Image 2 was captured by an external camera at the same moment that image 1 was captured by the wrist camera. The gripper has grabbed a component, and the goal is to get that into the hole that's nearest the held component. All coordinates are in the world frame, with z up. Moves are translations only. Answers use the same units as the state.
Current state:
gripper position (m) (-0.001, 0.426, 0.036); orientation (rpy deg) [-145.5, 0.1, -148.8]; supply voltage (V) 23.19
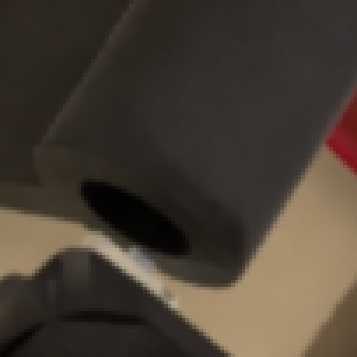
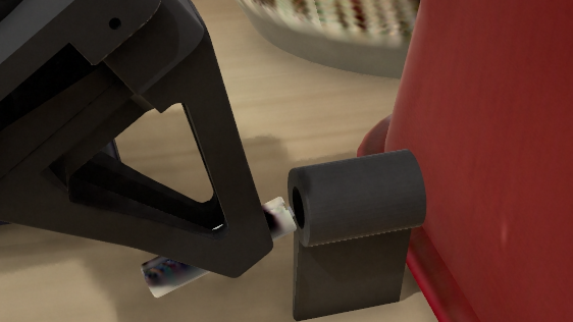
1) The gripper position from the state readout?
(-0.001, 0.426, 0.036)
